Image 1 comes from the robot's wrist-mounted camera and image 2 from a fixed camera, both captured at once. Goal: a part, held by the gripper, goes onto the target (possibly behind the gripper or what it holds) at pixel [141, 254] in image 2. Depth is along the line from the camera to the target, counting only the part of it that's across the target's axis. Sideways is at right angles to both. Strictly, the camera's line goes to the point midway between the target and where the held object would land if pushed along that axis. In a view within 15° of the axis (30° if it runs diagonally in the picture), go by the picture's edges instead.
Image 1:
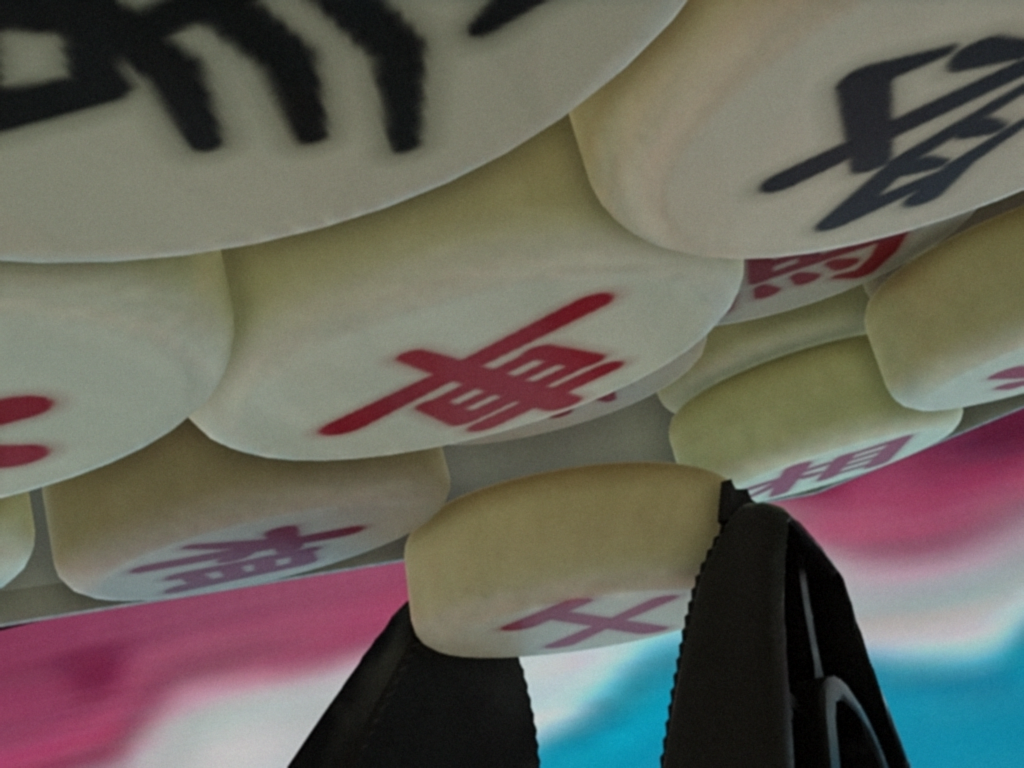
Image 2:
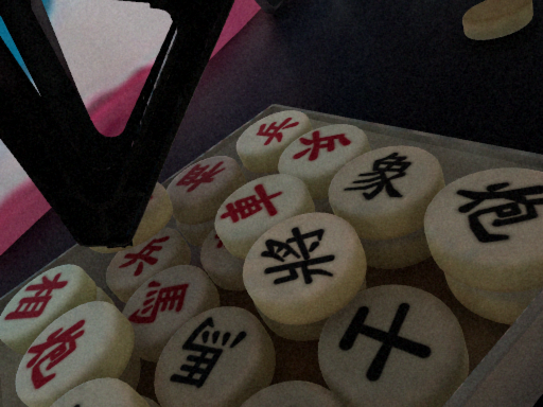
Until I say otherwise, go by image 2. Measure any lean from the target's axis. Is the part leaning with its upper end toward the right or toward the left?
Its upper end is leaning toward the right.
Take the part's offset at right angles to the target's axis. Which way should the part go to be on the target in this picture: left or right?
left
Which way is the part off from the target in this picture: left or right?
right
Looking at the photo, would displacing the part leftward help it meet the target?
Yes
